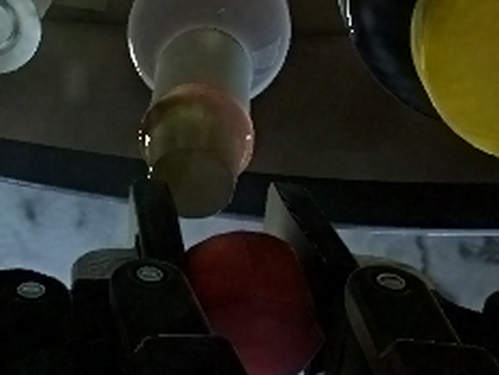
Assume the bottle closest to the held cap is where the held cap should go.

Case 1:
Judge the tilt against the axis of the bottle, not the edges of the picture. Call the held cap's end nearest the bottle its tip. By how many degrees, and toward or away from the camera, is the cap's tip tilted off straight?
8 degrees, toward the camera.
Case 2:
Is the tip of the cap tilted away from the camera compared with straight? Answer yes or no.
no
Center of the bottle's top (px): (191, 184)
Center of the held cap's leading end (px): (237, 278)
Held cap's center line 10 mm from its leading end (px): (246, 322)
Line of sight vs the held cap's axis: 48 degrees
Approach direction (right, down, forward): [0.21, -0.48, 0.85]
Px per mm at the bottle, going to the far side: 4.0
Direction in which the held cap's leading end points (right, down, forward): [0.03, -0.60, 0.80]
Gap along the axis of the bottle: 30 mm
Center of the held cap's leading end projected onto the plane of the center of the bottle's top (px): (238, 189)
